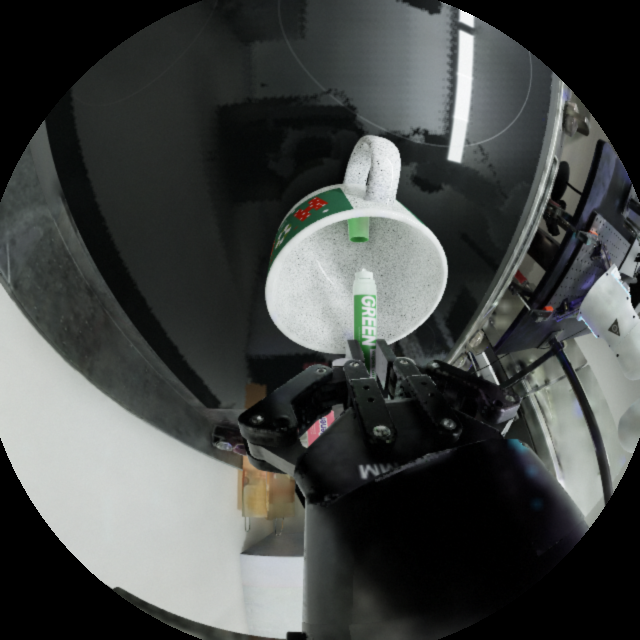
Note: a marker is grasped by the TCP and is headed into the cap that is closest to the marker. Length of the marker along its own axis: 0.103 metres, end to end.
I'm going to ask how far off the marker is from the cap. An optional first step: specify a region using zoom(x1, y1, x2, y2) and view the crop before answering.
zoom(310, 200, 450, 340)
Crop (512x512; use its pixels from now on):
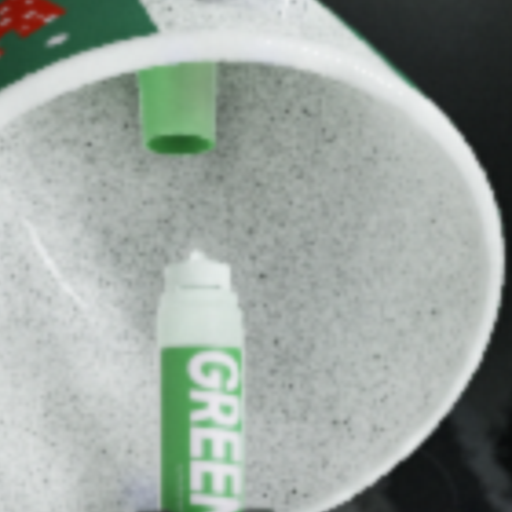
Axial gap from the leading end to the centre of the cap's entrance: 25 mm
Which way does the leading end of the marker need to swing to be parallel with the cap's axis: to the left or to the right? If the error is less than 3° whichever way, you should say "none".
none
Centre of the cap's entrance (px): (178, 144)
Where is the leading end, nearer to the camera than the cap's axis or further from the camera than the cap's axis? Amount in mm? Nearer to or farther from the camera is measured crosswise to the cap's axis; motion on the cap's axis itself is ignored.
Unclear from this view: probably between 10 mm nearer and 1 mm further. A closer look or another angle would help.
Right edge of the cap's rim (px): (211, 144)
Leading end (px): (197, 250)
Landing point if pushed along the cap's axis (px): (195, 138)
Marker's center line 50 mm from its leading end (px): (201, 492)
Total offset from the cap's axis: 5 mm
